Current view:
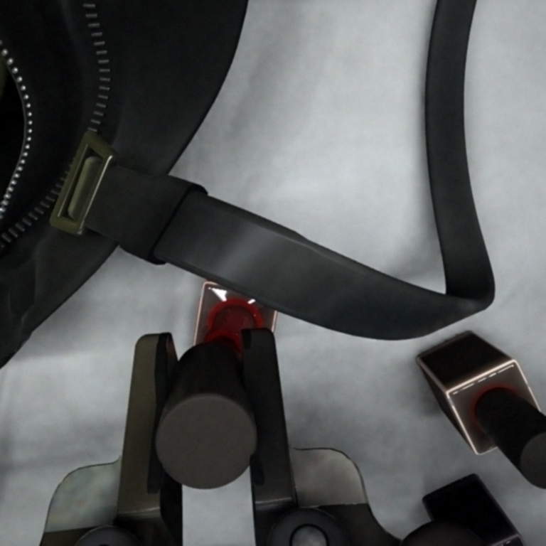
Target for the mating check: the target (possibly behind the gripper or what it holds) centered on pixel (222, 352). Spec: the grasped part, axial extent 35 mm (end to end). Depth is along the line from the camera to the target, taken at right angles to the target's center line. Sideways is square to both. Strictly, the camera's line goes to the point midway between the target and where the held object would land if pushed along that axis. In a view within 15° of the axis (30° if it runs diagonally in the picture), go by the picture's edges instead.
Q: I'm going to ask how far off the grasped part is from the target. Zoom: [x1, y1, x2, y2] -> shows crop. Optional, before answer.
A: [100, 280, 280, 460]
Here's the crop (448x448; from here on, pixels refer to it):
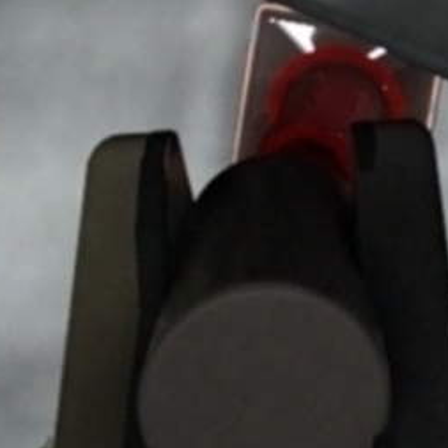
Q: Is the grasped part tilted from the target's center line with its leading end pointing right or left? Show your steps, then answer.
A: Leading end at x=276, y=240
30 mm back along its center line: x=267, y=375
If it were straight, that would be at x=211, y=377
The difference has a component of 49.3 px right
At about 14.2 px/mm, that's 49.3 / 14.2 = 3.5 mm
Its back end leans asin(3.5 / 30) = 7° that way, so its leading end points left
=> Left
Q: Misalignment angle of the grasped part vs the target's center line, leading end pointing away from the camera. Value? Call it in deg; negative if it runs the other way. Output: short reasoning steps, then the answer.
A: Leading end at x=276, y=240
30 mm back along its center line: x=267, y=375
If it were straight, that would be at x=211, y=377
The difference has a component of 23.3 px closer to the camera
At about 13.5 px/mm, that's 23.3 / 13.5 = 1.7 mm
Its back end leans asin(1.7 / 30) = 3° that way, so its leading end points farther from the camera
=> 3
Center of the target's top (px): x=304, y=179
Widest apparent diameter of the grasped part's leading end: 182 px
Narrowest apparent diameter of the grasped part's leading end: 173 px
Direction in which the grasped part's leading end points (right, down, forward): [-0.10, -0.12, 0.99]
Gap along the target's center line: 20.7 mm
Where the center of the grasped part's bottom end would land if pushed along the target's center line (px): x=304, y=179
